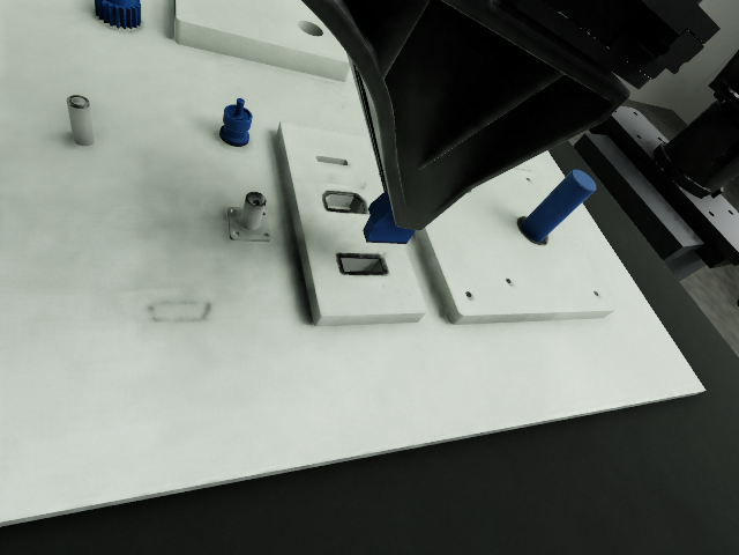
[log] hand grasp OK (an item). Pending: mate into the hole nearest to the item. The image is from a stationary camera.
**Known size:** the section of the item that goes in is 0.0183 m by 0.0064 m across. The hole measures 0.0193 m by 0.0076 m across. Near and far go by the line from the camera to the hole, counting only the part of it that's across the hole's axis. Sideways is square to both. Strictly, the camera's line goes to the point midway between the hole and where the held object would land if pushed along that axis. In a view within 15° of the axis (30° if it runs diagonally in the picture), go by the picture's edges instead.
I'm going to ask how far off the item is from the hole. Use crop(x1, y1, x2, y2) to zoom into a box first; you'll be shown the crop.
crop(300, 180, 420, 300)
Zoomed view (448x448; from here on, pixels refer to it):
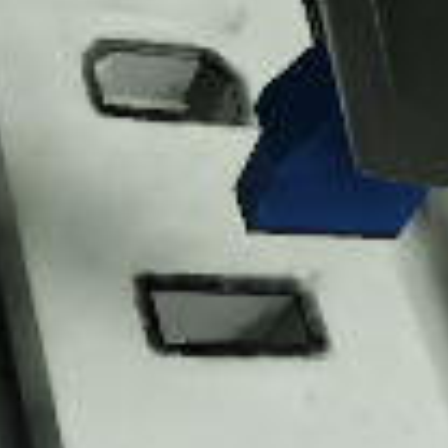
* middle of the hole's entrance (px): (233, 316)
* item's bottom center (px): (316, 214)
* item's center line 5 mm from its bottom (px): (333, 183)
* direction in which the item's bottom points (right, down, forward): [-0.34, 0.57, 0.74]
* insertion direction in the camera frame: [-0.37, 0.56, 0.74]
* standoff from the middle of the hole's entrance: 19.0 mm
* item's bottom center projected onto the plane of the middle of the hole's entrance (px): (251, 316)
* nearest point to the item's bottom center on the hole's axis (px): (296, 212)
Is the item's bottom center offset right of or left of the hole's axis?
right
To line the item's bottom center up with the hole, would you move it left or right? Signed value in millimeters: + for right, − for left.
-1.9
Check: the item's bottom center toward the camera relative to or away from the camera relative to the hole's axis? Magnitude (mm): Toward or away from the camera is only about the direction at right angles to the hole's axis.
1.5 mm away
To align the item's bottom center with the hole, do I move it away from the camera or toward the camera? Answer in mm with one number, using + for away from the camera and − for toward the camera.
-1.5
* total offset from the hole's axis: 2.4 mm
